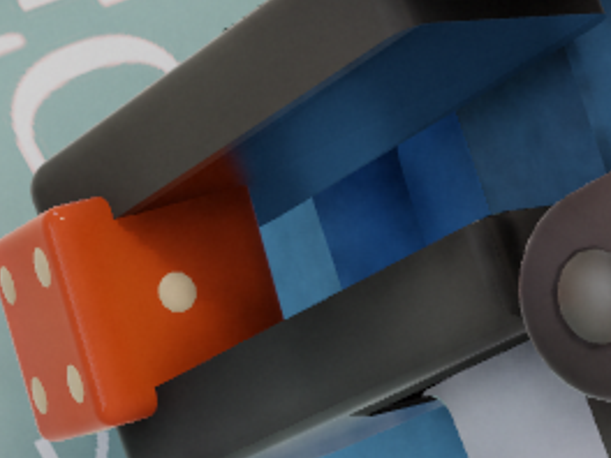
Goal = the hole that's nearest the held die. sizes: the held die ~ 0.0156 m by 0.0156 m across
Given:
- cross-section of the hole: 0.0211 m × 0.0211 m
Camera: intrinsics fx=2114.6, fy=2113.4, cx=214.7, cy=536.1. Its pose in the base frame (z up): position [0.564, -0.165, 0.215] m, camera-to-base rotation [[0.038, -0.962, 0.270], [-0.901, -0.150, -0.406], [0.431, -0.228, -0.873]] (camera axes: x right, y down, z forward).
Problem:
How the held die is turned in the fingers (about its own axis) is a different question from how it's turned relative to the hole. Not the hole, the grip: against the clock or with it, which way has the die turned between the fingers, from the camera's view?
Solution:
with
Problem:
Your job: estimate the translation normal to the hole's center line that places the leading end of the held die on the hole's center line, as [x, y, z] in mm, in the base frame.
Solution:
[0.4, 0.2, 0.1]
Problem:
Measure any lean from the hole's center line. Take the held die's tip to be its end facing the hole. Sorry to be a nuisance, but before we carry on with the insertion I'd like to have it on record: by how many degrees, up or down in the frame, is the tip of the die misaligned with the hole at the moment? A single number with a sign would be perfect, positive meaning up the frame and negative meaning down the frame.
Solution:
+2°
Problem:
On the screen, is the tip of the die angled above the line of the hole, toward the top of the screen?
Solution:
Yes
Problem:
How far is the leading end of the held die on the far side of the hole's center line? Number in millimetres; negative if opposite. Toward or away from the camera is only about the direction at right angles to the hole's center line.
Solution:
0
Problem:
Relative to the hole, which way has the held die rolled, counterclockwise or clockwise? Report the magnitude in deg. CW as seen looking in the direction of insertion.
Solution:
7° clockwise
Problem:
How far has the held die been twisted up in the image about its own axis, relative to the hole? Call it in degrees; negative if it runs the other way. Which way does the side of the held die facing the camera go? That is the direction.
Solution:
-7
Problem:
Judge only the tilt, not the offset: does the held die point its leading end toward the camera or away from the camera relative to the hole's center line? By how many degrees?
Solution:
7° toward
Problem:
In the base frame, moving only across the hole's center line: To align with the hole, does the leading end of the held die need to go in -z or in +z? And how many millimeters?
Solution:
0 mm
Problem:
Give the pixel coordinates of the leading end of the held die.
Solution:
(235,282)
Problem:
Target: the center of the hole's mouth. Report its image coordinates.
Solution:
(406,238)
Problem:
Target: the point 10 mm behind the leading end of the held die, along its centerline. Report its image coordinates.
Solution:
(110,315)
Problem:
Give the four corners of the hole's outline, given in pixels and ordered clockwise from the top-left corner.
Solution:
(298,155), (438,54), (529,330), (378,402)
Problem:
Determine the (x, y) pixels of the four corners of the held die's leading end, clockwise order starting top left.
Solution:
(169,199), (248,158), (307,372), (223,394)
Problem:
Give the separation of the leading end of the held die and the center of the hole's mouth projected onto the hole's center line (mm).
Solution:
16
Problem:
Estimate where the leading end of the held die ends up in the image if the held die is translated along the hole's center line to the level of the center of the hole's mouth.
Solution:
(408,243)
